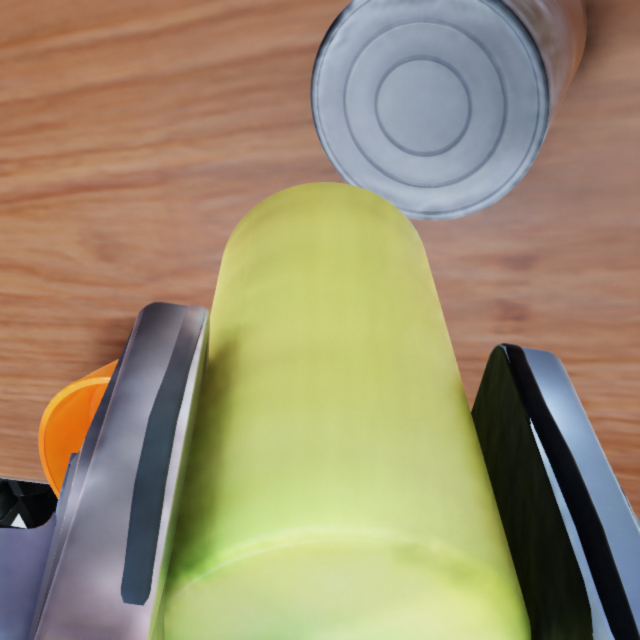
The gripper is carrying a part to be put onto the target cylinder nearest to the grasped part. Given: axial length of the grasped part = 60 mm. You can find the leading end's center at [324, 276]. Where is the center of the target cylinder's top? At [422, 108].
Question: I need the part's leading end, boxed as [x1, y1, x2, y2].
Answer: [221, 180, 427, 359]
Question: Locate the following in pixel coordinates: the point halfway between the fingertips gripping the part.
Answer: [332, 413]
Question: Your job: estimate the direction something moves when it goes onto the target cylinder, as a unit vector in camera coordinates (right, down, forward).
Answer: [0.38, -0.50, 0.78]
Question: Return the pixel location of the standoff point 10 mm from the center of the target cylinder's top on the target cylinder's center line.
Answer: [405, 125]
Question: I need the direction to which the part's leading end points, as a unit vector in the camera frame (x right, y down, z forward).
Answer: [-0.01, -0.54, 0.84]
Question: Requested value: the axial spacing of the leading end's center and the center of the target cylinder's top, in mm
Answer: 40.7 mm
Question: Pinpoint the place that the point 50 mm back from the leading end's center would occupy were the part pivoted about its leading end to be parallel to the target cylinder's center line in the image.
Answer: [121, 525]
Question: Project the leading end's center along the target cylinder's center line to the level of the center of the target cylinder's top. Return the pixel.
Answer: [406, 176]
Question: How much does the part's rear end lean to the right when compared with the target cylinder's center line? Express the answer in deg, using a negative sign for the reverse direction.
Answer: 23
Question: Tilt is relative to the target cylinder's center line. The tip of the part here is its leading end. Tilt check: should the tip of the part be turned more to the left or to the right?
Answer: right
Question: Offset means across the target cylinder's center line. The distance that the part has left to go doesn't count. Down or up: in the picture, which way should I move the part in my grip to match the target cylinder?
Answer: up
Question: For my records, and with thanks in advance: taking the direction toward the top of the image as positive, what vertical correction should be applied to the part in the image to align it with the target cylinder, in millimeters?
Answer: +13.1 mm
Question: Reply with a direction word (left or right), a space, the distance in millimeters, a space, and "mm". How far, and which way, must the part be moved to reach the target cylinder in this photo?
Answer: right 2.1 mm
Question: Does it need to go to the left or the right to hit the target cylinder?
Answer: right
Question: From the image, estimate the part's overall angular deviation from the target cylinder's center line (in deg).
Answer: 23°
